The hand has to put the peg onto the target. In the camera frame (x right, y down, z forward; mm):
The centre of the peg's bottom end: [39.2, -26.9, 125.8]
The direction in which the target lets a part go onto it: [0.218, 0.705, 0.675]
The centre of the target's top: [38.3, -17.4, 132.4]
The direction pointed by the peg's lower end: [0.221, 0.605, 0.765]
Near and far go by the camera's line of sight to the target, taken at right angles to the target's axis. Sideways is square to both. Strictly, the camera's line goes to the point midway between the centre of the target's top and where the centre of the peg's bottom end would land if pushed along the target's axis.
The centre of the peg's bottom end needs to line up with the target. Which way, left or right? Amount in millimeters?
3 mm left
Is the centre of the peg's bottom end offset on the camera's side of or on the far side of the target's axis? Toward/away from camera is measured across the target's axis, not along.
far side
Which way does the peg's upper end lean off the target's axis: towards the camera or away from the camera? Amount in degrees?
8 degrees towards
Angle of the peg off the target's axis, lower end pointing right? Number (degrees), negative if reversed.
-1
